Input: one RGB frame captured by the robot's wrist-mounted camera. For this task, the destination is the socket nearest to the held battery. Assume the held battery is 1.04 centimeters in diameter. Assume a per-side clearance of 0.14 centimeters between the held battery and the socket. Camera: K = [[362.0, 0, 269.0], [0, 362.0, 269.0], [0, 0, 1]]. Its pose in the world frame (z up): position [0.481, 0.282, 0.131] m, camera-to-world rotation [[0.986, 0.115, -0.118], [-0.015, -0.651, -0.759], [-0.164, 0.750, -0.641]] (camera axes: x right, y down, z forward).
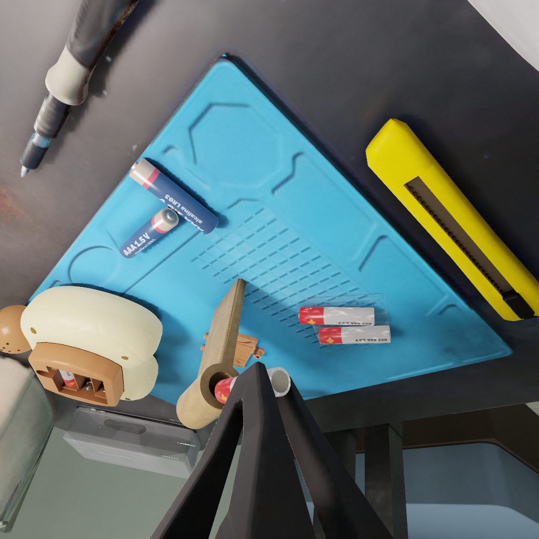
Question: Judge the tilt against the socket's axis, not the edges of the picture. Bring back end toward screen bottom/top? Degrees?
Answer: Toward screen top, 9°
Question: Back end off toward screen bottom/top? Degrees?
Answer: Toward screen bottom, 9°
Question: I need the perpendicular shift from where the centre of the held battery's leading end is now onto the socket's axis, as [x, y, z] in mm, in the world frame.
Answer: [-0.2, 0.1, -3.8]
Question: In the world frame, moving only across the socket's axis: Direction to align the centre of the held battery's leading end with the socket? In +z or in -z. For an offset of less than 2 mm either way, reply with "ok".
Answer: -z
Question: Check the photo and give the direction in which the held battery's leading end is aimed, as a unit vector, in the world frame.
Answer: [-0.61, -0.78, -0.13]
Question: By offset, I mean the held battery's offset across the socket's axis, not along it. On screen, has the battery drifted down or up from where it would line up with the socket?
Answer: Down
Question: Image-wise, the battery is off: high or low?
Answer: Low
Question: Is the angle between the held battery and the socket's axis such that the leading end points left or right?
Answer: left
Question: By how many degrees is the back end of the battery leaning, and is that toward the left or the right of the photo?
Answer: 9°, toward the right.
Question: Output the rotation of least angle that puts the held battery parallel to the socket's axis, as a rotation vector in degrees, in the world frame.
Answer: [-7, 3, 11]
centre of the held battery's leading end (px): (223, 391)
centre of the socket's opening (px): (222, 385)
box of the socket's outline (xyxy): [208, 371, 235, 400]
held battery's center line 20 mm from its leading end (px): (246, 387)
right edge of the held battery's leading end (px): (232, 393)
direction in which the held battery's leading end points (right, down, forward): [-0.57, 0.34, 0.75]
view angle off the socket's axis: 26°
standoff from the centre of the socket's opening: 3.3 mm
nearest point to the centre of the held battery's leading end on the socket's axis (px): (224, 383)
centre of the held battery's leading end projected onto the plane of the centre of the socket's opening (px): (220, 393)
